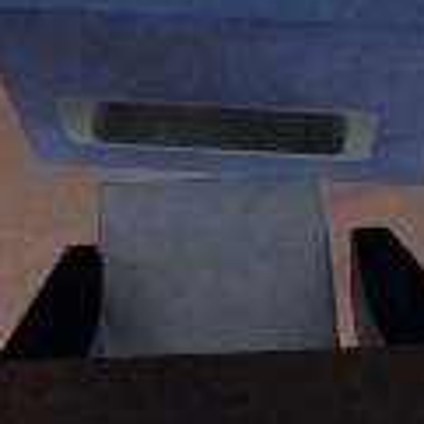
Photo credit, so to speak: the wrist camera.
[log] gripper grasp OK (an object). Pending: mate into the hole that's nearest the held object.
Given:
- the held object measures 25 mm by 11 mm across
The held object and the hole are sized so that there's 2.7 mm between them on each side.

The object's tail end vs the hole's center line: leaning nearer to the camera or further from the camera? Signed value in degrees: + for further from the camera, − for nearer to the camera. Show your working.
If it were straight, the object would be seen about 75° from end-on
It's seen about 77° from end-on
Its tail end leans 77 - 75 = 2° further from the camera, so its leading end points nearer to the camera
Answer: 2

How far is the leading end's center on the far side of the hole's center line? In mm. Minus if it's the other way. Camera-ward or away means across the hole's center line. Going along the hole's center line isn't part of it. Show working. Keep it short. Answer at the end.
Leading end at (209, 185), hole at (215, 129)
Gap along the axis ≈ 8.1 mm
Pushed straight in, it lands at (213, 115)
Its miss has a component of 13.2 px nearer to the camera
Scale that way ≈ 2.58 px/mm
Offset = 13.2 / 2.58 = 5.1 mm
Answer: -5.1

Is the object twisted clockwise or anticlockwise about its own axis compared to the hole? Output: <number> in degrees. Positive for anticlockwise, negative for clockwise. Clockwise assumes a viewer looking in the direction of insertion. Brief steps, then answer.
Across its leading end, its midline runs from (99, 190) to (321, 179)
Matched to the hole, that would run from (99, 190) to (321, 179)
So it's rolled about 0°
Answer: 0

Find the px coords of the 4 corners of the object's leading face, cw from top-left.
(94, 179), (323, 167), (319, 190), (103, 201)

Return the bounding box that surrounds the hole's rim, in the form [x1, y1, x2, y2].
[80, 100, 350, 156]

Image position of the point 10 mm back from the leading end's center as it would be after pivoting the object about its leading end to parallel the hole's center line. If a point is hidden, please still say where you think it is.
(204, 274)

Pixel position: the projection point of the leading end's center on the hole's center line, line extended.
(212, 196)
